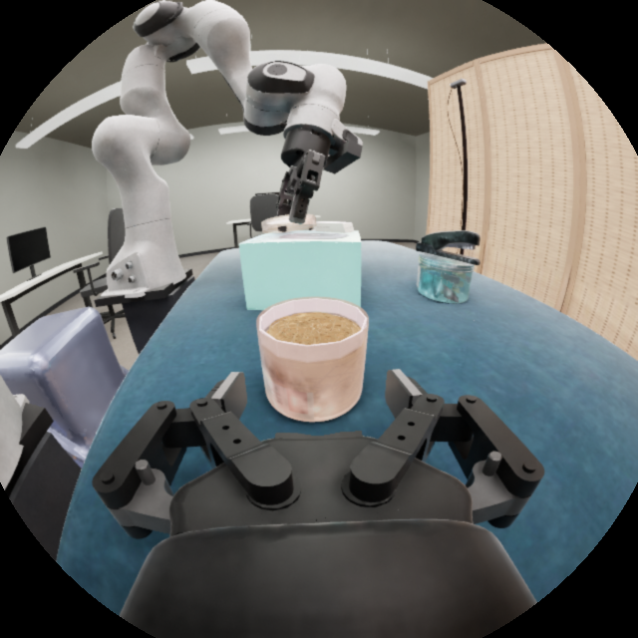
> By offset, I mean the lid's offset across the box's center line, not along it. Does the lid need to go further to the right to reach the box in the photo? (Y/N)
Y
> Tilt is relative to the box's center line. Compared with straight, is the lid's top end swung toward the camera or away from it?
The top end is swung away from the camera.
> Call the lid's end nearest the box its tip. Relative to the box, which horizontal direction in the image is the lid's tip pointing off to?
Right
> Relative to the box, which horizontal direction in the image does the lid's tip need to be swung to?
Left
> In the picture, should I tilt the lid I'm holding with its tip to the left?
Yes
